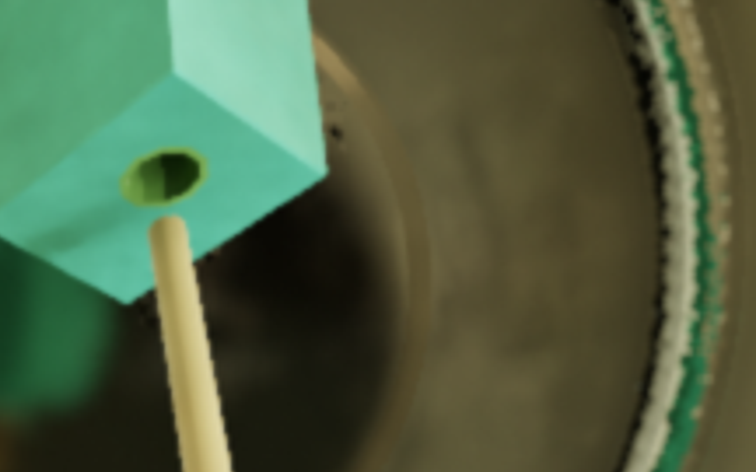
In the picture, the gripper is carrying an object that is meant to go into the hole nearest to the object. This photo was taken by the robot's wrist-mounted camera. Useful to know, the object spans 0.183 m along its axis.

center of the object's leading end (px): (166, 230)
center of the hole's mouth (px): (163, 178)
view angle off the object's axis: 44 deg
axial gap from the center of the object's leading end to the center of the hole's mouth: 7.3 mm
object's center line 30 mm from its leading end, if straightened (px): (185, 462)
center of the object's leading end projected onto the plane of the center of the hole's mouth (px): (162, 177)
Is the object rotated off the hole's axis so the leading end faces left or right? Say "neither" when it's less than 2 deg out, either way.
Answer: left
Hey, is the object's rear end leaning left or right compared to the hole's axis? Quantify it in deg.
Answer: right, 3 deg
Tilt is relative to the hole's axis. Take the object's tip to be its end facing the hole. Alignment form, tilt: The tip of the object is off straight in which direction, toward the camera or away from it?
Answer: The tip is off straight by 10° away from the camera.
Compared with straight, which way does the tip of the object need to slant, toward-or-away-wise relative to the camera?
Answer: Toward the camera
